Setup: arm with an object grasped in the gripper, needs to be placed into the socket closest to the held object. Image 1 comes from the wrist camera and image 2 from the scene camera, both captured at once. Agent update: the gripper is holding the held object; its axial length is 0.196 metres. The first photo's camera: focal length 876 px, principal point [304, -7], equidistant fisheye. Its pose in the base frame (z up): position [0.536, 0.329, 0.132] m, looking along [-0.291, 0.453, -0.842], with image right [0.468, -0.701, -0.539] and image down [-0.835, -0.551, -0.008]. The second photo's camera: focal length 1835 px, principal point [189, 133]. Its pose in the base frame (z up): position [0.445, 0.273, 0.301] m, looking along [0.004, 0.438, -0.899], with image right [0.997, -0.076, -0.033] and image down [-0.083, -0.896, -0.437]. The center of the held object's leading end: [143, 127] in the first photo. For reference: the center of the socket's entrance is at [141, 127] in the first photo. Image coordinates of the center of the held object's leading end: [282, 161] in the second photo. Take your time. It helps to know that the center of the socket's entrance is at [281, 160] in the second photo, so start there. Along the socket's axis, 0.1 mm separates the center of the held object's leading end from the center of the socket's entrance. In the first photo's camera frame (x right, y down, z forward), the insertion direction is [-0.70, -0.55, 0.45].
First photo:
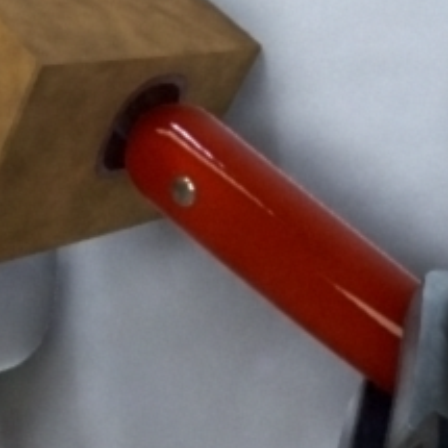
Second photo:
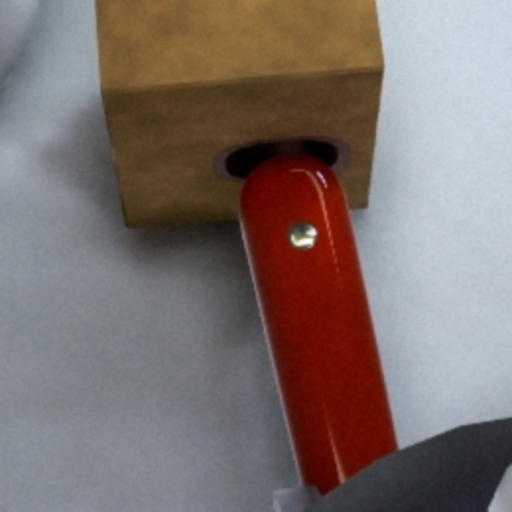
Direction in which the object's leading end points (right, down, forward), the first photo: [-0.74, -0.47, 0.49]
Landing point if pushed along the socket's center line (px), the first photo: [142, 127]

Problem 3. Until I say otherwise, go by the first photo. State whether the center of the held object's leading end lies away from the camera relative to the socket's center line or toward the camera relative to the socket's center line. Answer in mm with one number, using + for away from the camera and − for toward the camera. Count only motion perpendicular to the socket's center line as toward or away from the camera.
0.1

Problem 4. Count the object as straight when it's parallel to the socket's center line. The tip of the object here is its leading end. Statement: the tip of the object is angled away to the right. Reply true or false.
false

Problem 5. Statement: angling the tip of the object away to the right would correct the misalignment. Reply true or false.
true
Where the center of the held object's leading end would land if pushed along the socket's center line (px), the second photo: [282, 160]
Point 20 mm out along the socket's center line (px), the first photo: [219, 205]
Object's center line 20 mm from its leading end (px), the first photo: [224, 195]

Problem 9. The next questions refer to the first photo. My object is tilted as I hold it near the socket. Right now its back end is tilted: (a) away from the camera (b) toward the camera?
b

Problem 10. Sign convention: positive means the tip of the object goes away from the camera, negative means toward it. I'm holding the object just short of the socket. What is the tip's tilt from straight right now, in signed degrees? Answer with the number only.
4
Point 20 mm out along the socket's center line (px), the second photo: [293, 271]

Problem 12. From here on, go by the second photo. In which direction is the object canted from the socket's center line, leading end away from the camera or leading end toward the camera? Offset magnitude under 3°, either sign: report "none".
none

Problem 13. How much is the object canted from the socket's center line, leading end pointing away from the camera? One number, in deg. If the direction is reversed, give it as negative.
0
